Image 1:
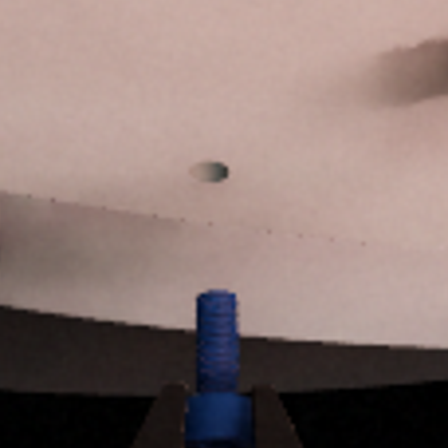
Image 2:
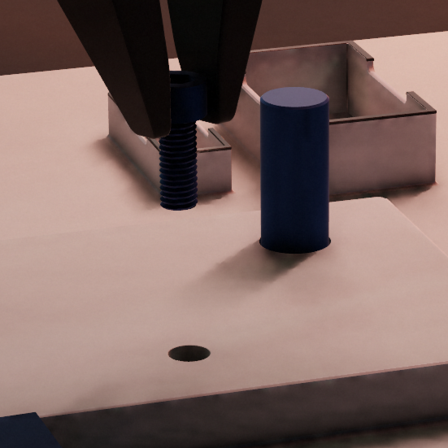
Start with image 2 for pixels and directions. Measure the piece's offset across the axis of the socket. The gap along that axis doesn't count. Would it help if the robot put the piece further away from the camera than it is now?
No
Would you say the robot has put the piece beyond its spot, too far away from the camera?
Yes
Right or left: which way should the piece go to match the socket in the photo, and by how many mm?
Right, 1.7 mm
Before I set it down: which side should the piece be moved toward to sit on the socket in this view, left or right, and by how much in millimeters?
Right, 1.7 millimeters
